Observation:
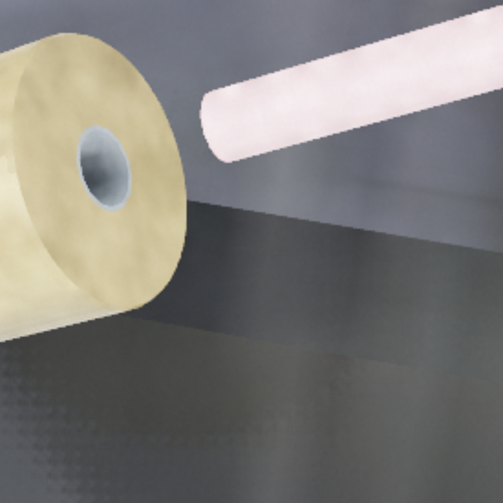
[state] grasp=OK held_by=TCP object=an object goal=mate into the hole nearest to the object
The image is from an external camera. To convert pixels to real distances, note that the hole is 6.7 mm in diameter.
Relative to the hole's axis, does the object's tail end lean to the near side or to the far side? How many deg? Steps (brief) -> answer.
If it were straight, the object would be seen about 59° from end-on
It's seen about 62° from end-on
Its tail end leans 62 - 59 = 3° to the far side, so its leading end points to the near side
Answer: far side, 3°

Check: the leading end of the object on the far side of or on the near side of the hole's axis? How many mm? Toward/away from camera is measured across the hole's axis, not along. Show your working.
Leading end at (220, 126), hole at (104, 168)
Gap along the axis ≈ 12.4 mm
Pushed straight in, it lands at (100, 162)
Its miss has a component of 2.5 px to the near side
Scale that way ≈ 6.83 px/mm
Offset = 2.5 / 6.83 = 0.4 mm
Answer: near side, 0.4 mm

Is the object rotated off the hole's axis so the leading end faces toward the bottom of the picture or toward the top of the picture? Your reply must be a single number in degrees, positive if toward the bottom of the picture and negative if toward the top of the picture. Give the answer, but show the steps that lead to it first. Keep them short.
Leading end at (220, 126)
20 mm back along its center line: (443, 63)
If it were straight, that would be at (437, 61)
The difference has a component of 3.5 px toward the bottom of the picture
At about 13.22 px/mm, that's 3.5 / 13.22 = 0.3 mm
Its tail end leans asin(0.3 / 20) = 1° that way, so its leading end points toward the top of the picture
Answer: -1

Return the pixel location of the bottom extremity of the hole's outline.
(116, 206)

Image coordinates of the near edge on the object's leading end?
(203, 131)

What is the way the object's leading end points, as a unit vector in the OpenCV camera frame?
[-0.85, 0.26, 0.45]

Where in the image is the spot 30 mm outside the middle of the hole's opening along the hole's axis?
(414, 76)
